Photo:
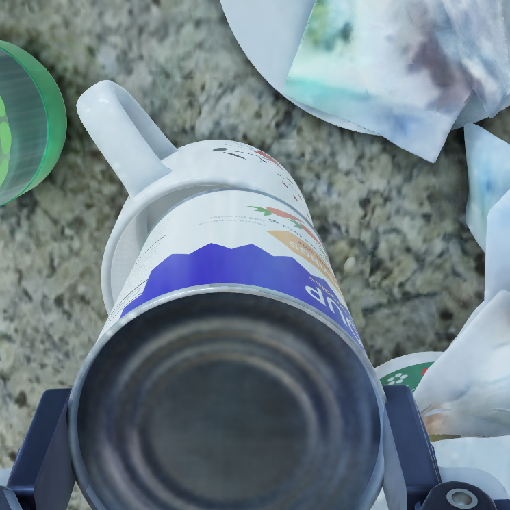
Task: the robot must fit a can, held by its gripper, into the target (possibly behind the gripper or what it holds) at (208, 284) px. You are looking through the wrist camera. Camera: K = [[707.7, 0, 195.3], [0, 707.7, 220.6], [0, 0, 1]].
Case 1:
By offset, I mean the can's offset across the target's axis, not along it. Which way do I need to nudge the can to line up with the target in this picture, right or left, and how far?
Left, 9.3 mm

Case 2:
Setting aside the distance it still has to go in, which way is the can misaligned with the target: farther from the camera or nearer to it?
Nearer

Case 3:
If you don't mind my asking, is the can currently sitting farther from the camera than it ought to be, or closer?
closer
